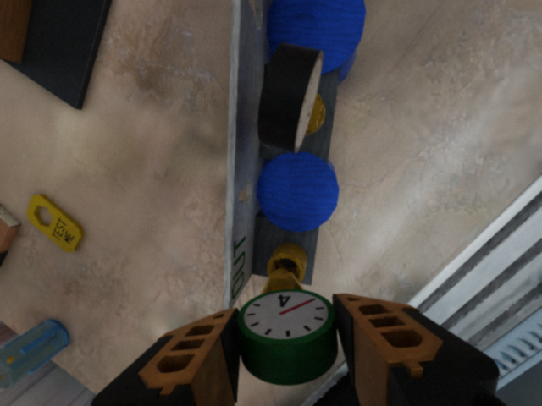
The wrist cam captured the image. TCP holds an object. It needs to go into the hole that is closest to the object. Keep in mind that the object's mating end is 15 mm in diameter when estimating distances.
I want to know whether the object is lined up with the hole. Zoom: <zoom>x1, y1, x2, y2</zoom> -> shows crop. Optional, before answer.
<zoom>230, 240, 330, 340</zoom>
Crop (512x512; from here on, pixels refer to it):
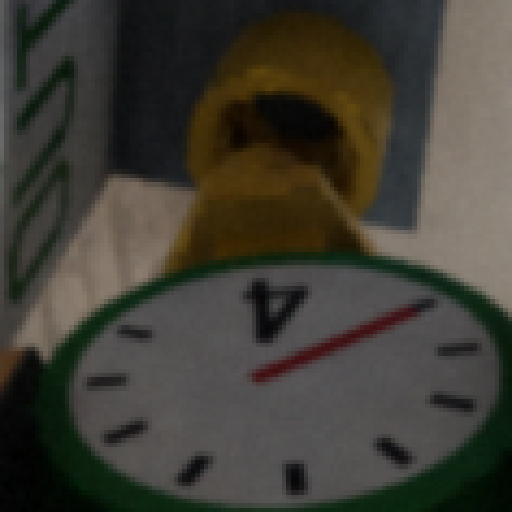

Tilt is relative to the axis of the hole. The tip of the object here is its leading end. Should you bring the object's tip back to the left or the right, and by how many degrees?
The right, 11°

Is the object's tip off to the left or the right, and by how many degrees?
The left, 11°

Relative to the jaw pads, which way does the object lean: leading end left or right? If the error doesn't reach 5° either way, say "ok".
ok

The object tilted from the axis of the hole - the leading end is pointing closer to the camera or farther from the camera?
farther

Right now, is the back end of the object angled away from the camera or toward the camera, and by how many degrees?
Toward the camera, 11 degrees
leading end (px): (261, 189)
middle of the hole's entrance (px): (281, 160)
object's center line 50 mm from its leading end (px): (283, 384)
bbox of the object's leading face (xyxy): [211, 141, 311, 237]
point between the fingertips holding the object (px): (281, 352)
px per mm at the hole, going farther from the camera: 5.9
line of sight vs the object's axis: 23°
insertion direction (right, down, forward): [0.23, -0.23, 0.95]
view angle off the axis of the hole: 31°
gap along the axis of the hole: 8 mm
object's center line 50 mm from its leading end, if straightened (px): (173, 432)
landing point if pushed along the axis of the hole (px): (271, 162)
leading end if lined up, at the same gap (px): (271, 188)
